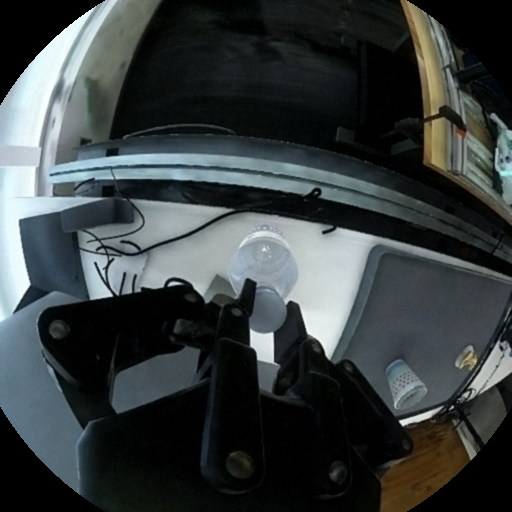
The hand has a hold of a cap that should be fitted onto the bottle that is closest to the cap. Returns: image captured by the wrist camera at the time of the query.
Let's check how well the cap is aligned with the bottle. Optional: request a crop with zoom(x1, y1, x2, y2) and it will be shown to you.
zoom(200, 250, 310, 360)
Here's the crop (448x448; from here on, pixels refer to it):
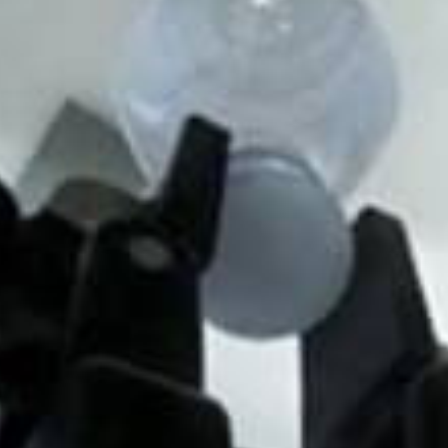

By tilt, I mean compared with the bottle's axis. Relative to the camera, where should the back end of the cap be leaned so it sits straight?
Away from the camera

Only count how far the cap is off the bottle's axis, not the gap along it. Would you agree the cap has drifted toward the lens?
Yes

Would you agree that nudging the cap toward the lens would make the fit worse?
Yes
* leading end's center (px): (252, 232)
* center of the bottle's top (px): (255, 158)
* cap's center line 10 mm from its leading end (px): (260, 247)
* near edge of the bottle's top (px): (258, 101)
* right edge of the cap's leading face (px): (336, 233)
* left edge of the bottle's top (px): (194, 154)
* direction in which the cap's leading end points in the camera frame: [-0.10, 0.01, 0.99]
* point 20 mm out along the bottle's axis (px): (252, 206)
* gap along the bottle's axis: 31.6 mm
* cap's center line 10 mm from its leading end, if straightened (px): (250, 265)
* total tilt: 19 degrees
